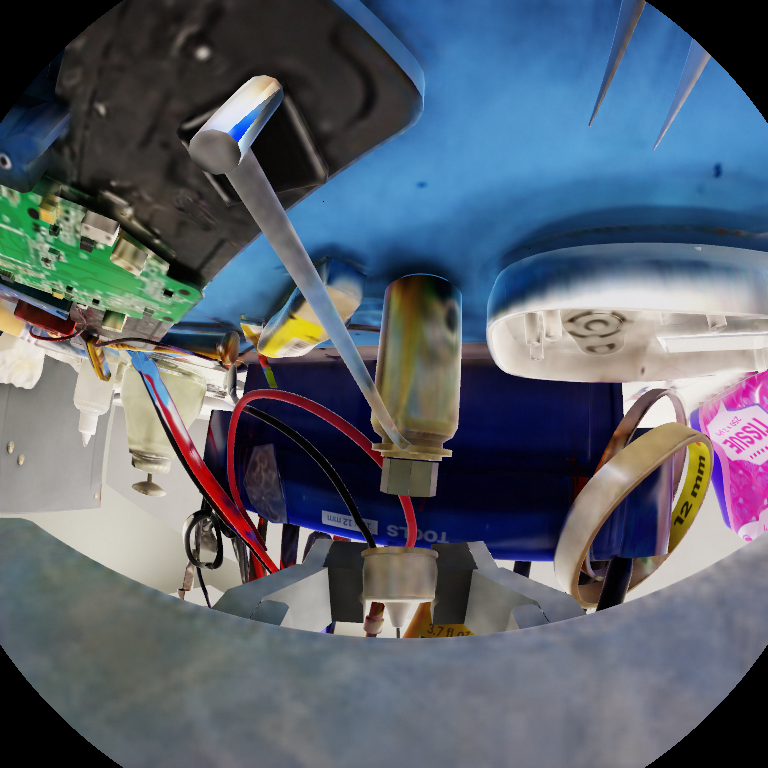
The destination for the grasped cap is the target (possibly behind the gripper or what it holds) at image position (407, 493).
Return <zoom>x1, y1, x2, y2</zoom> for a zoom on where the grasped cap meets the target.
<zoom>240, 440, 490, 690</zoom>
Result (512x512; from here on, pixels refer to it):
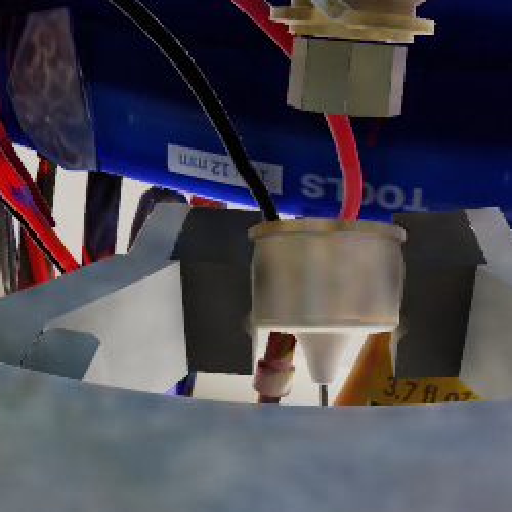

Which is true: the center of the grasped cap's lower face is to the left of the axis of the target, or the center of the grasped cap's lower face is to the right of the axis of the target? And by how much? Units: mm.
0 mm

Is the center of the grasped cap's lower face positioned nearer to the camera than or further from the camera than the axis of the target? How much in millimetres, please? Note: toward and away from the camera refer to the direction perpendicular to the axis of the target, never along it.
Unclear from this view: probably between 0 mm and 12 mm further. I'd look again from closer, or from another side.

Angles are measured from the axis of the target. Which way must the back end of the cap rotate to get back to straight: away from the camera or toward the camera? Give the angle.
Away from the camera, 28°

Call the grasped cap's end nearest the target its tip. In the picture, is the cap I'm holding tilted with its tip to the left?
Yes
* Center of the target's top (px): [343, 109]
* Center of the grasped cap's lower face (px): [327, 234]
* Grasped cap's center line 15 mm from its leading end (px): [324, 350]
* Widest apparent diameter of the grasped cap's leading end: 158 px
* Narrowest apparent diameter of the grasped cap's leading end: 30 px
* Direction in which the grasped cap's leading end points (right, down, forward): [0.04, -0.75, 0.67]
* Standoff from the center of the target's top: 17 mm
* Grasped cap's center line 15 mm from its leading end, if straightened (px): [314, 338]
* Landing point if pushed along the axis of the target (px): [340, 107]
